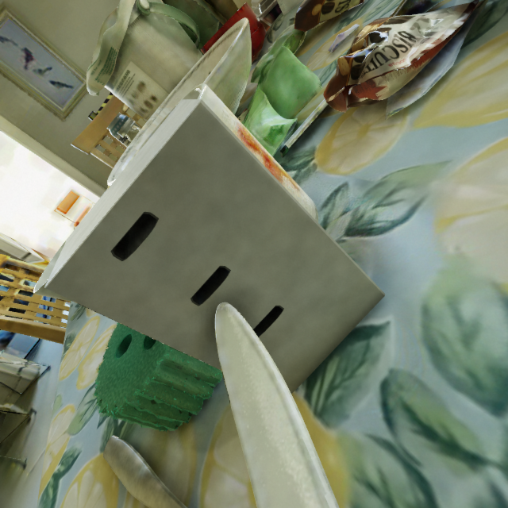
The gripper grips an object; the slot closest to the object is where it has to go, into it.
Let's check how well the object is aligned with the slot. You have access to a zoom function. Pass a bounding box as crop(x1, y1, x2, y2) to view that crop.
crop(110, 210, 310, 410)
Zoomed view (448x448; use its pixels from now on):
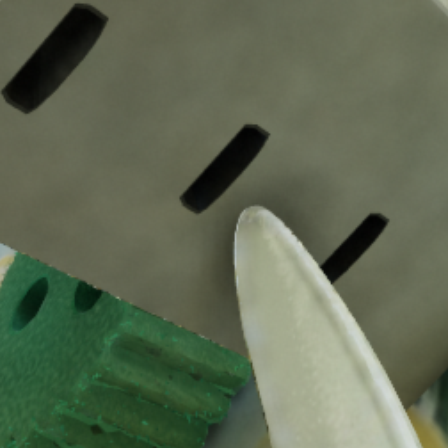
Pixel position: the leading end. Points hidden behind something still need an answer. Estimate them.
[247, 210]
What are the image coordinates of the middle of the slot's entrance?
[225, 169]
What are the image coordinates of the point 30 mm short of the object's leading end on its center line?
[309, 368]
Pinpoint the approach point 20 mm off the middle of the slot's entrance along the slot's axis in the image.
[261, 253]
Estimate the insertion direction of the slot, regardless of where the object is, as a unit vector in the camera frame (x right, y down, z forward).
[-0.33, -0.42, 0.84]
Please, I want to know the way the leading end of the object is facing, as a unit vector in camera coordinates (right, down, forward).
[-0.32, -0.45, 0.84]
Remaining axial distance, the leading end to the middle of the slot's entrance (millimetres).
2.5 mm
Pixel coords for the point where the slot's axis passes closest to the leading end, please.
[229, 178]
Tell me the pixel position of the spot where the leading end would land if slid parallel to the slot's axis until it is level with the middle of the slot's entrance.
[243, 201]
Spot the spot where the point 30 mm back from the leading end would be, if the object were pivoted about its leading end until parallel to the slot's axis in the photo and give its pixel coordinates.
[313, 362]
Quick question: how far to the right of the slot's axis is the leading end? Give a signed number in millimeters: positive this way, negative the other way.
+0.6
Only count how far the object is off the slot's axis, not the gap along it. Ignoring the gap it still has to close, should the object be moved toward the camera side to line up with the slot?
Yes
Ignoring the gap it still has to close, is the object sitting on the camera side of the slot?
No
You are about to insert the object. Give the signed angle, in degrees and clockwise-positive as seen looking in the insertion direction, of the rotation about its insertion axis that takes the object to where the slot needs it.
-5.6°
